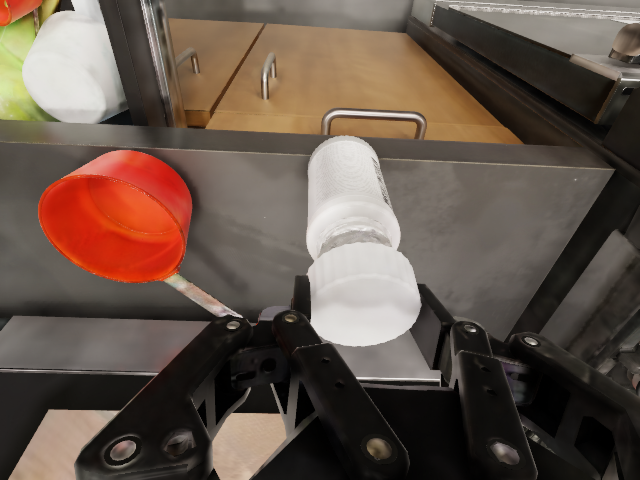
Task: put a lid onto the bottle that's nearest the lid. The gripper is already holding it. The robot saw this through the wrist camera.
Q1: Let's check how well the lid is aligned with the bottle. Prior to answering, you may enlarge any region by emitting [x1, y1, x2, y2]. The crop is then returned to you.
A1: [290, 150, 460, 320]
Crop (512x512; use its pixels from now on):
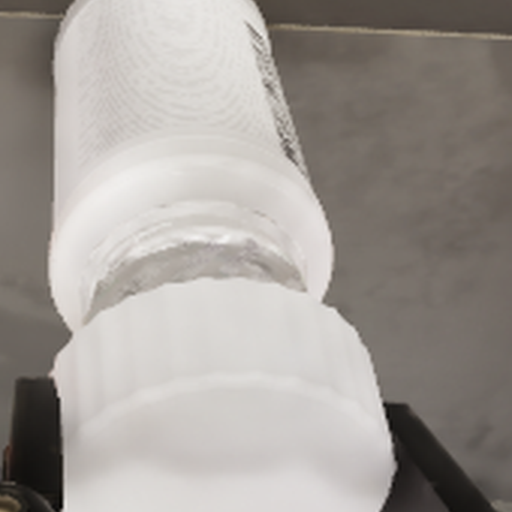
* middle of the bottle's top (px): (198, 327)
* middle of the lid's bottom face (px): (207, 398)
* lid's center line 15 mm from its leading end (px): (218, 474)
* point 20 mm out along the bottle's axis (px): (209, 410)
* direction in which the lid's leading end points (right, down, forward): [-0.02, -0.66, 0.75]

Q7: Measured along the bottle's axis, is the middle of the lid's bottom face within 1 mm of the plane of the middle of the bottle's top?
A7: no
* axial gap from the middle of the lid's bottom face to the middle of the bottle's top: 22.0 mm
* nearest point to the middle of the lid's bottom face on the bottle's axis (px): (211, 420)
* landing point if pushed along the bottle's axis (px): (194, 305)
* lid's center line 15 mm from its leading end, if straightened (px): (217, 473)

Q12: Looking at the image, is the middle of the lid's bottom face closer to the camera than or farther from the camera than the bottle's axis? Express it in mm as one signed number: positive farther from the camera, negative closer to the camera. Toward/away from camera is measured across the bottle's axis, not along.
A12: -5.1
